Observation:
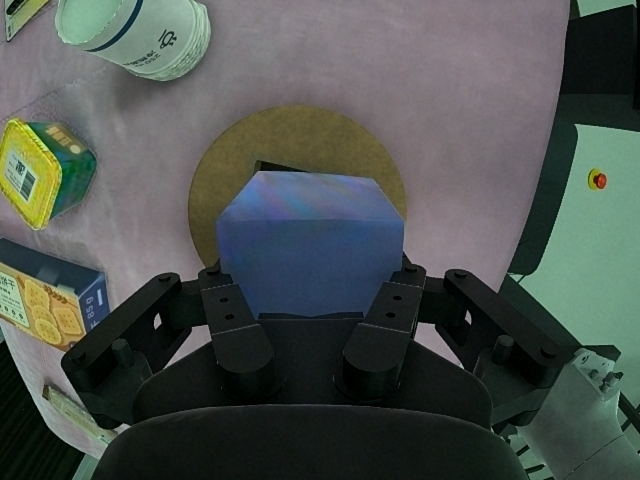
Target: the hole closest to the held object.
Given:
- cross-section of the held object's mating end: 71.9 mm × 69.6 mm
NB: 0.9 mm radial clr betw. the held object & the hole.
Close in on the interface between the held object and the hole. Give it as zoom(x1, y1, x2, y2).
zoom(210, 30, 480, 300)
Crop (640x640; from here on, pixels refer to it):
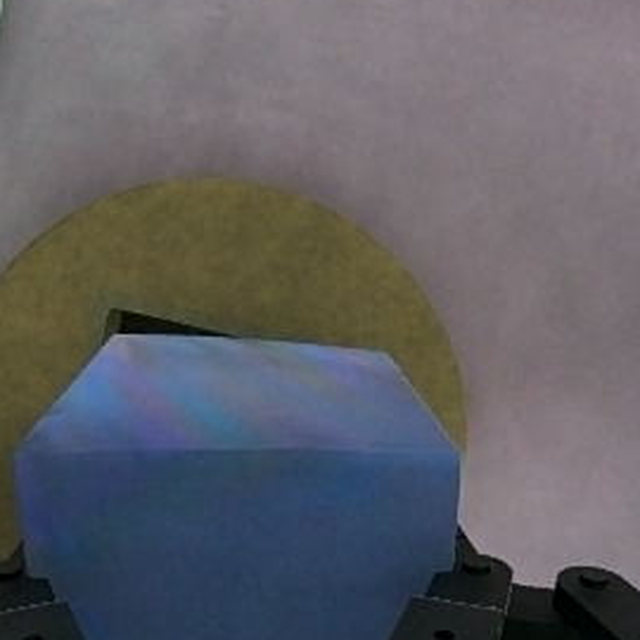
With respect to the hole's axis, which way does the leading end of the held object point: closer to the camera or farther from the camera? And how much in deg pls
Closer, 1°
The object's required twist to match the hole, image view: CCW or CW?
CW
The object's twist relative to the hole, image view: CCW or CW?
CCW
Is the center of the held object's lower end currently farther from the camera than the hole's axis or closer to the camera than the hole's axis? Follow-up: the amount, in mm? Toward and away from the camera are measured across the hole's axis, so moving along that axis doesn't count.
Closer, 5.2 mm
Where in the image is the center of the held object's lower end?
(248, 477)
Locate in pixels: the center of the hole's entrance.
(201, 454)
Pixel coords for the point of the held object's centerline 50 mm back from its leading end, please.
(248, 567)
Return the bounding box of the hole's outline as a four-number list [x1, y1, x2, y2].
[68, 307, 351, 586]
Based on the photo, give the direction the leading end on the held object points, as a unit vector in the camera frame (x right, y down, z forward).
[-0.01, -0.37, 0.93]
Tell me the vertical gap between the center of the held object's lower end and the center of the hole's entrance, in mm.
31.7 mm
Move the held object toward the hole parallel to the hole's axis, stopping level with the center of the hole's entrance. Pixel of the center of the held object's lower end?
(248, 442)
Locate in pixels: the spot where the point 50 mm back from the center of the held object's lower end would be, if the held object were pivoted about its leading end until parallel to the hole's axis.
(247, 563)
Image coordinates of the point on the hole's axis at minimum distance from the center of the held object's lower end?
(194, 490)
